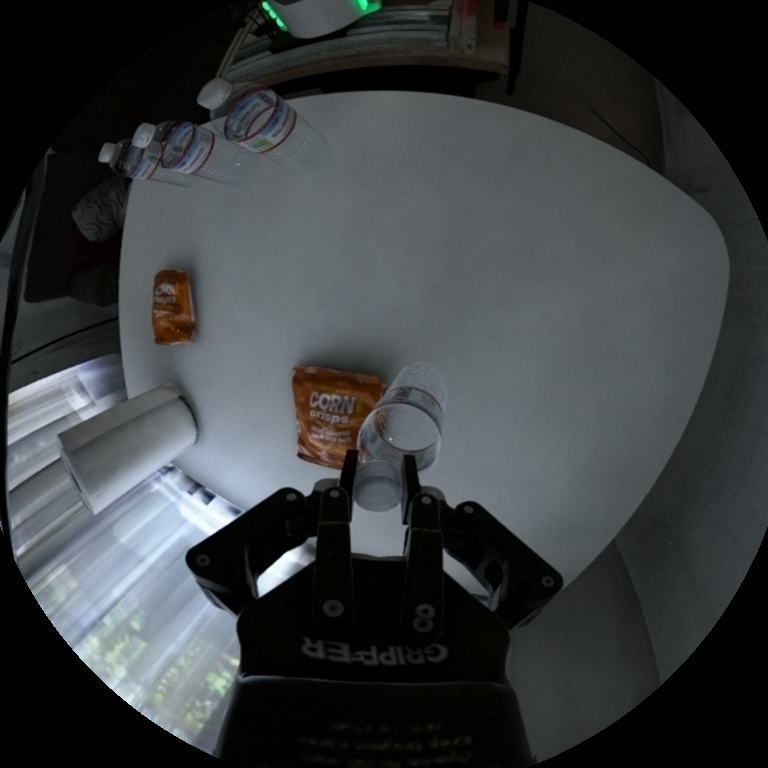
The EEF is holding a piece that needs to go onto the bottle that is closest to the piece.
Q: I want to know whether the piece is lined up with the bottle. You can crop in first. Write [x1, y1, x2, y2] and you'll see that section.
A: [330, 390, 450, 510]
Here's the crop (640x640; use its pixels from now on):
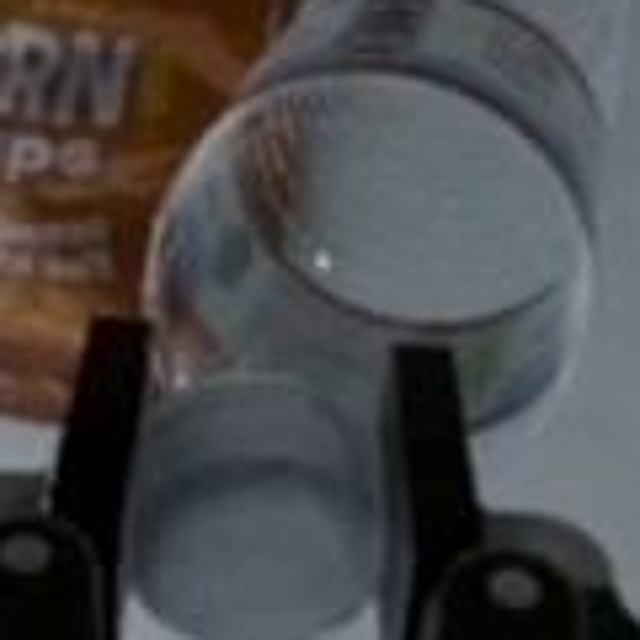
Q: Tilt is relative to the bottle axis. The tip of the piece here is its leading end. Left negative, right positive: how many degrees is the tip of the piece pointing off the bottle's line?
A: -15°
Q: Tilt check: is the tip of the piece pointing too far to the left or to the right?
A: left
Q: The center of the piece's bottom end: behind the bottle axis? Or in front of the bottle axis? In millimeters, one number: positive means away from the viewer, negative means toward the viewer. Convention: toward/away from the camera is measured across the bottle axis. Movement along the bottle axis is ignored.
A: -10.2
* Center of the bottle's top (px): [306, 433]
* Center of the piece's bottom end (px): [254, 476]
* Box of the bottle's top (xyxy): [192, 333, 423, 524]
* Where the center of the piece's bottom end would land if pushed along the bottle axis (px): [306, 362]
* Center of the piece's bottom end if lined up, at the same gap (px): [256, 550]
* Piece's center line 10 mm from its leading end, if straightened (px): [228, 532]
